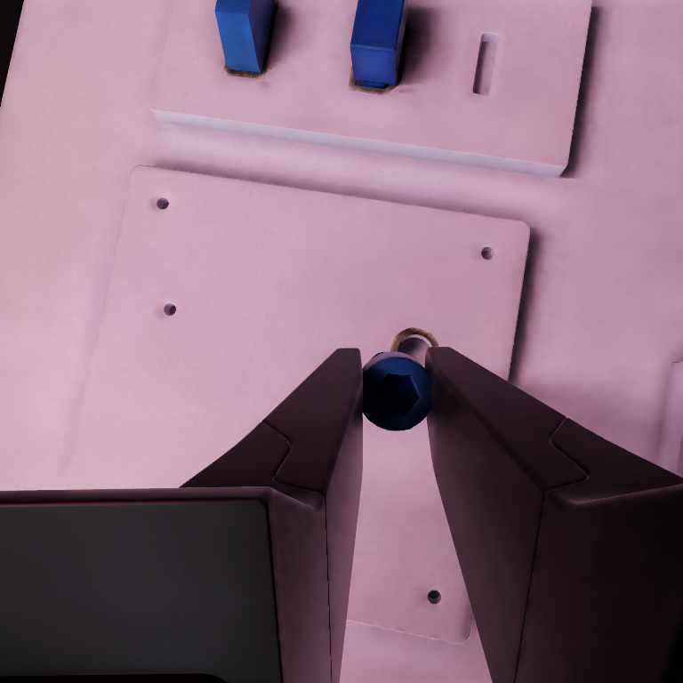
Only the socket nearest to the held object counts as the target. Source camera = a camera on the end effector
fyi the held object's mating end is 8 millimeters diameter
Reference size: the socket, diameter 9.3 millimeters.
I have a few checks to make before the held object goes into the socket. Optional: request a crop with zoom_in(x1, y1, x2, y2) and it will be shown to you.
zoom_in(310, 280, 470, 440)
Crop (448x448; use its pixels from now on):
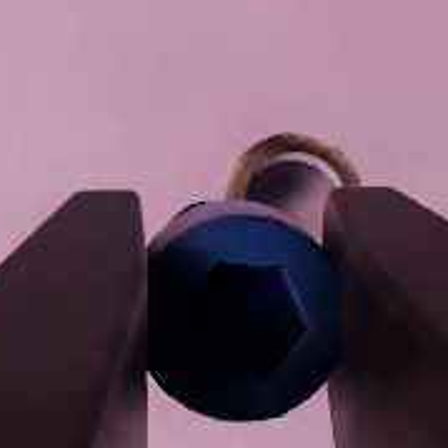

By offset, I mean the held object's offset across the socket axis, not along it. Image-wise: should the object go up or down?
Up

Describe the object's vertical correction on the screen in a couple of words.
Move it up

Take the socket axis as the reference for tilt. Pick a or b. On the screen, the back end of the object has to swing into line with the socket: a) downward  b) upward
b

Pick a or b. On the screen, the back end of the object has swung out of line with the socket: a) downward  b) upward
a

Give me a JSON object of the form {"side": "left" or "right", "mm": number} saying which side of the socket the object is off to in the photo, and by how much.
{"side": "left", "mm": 7}

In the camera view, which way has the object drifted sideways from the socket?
To the left

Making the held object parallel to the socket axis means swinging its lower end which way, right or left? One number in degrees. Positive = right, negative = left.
5

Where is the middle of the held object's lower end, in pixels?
(211, 253)

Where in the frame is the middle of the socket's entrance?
(295, 200)

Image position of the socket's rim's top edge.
(294, 150)

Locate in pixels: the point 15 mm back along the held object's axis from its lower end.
(225, 285)

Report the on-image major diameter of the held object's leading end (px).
109

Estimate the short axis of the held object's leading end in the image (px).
106

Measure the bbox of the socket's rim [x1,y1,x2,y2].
[244, 151, 345, 250]

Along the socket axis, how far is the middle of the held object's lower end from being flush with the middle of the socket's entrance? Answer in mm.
Hard to tell when looking along the axis: roughly 26 to 44 mm. A look from the side would settle it.

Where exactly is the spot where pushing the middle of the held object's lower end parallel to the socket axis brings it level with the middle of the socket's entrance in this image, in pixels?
(217, 270)

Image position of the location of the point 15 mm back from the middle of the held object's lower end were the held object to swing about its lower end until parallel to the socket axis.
(207, 243)
